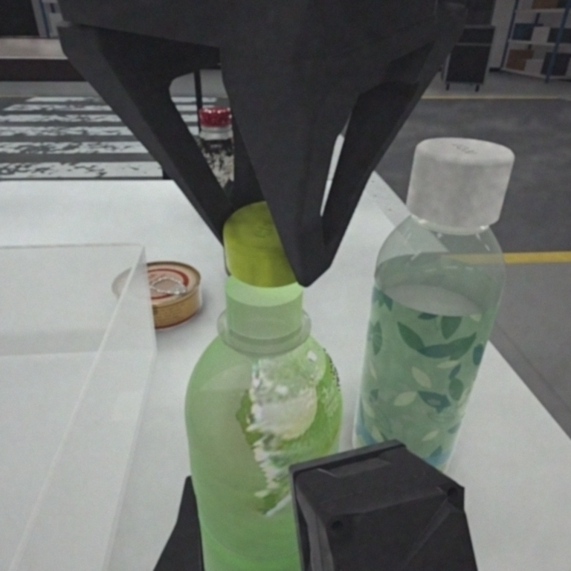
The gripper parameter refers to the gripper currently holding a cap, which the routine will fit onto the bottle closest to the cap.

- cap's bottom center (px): (271, 258)
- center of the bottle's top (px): (264, 284)
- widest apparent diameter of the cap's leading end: 90 px
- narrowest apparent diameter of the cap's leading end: 55 px
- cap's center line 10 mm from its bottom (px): (270, 233)
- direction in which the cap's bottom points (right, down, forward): [0.02, 0.75, 0.66]
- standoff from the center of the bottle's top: 6 mm
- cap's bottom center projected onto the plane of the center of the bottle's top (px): (271, 272)

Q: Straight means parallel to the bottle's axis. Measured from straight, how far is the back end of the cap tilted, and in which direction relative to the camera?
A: 10°, toward the camera

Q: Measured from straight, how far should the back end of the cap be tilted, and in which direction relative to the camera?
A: 10°, away from the camera

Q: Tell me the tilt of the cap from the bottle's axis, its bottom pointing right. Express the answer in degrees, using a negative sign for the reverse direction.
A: 2

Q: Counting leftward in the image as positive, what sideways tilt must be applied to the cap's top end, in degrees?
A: -2°

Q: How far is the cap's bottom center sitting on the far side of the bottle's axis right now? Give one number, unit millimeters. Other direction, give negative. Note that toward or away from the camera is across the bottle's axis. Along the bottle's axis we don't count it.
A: 8

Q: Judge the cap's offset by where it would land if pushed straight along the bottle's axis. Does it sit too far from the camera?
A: Yes.
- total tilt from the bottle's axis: 11 deg
